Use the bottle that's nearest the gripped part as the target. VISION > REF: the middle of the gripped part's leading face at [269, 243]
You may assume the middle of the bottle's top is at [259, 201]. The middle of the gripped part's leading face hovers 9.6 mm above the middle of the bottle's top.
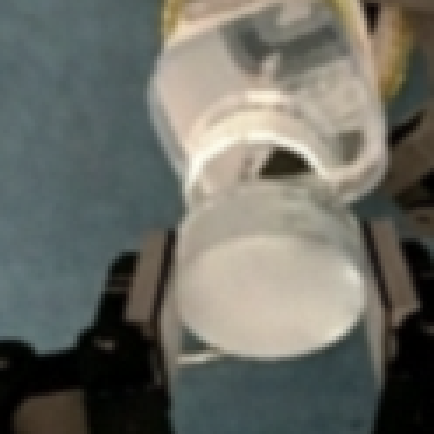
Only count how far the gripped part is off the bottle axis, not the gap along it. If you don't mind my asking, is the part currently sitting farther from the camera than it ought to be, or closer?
farther
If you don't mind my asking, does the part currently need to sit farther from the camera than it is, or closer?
closer
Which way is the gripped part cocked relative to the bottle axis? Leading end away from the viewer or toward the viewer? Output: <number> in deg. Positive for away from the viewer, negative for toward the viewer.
-13.6
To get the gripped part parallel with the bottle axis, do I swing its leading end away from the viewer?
yes
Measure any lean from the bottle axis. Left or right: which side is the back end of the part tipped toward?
Right
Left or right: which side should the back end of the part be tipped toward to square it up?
Left
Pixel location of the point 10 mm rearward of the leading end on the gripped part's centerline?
[271, 276]
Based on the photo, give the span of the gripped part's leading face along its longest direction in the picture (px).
182
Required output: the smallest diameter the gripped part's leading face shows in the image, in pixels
125
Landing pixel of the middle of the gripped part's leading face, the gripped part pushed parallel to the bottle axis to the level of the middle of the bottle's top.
[271, 222]
